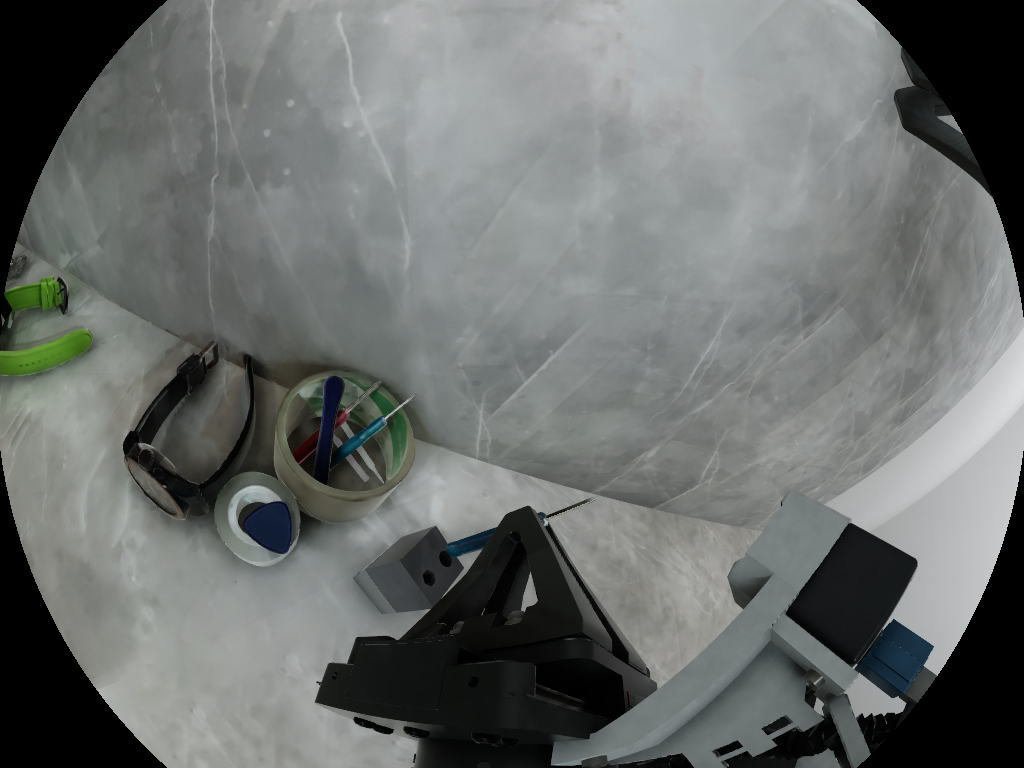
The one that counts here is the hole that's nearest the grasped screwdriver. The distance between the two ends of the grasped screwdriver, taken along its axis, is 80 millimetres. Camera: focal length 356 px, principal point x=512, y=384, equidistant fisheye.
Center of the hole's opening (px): x=445, y=559
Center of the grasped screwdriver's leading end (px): x=449, y=550
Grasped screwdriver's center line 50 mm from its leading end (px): x=536, y=521
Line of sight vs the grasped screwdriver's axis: 53°

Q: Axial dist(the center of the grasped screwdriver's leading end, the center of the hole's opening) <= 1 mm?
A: No
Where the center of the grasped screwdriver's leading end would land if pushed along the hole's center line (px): x=439, y=553

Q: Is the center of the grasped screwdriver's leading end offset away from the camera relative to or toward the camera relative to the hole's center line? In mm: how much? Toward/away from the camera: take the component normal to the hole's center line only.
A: Toward, 3.6 mm

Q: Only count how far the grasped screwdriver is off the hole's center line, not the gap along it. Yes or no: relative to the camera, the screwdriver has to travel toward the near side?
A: No

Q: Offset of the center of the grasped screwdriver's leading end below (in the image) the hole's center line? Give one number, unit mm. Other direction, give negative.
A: -3.7

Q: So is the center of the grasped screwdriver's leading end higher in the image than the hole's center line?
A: Yes

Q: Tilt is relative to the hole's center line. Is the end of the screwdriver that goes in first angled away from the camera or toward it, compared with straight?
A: toward

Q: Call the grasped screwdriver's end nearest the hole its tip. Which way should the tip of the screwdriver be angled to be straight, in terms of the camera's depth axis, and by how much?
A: Away from the camera, 4°
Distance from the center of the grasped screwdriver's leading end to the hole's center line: 5.1 mm
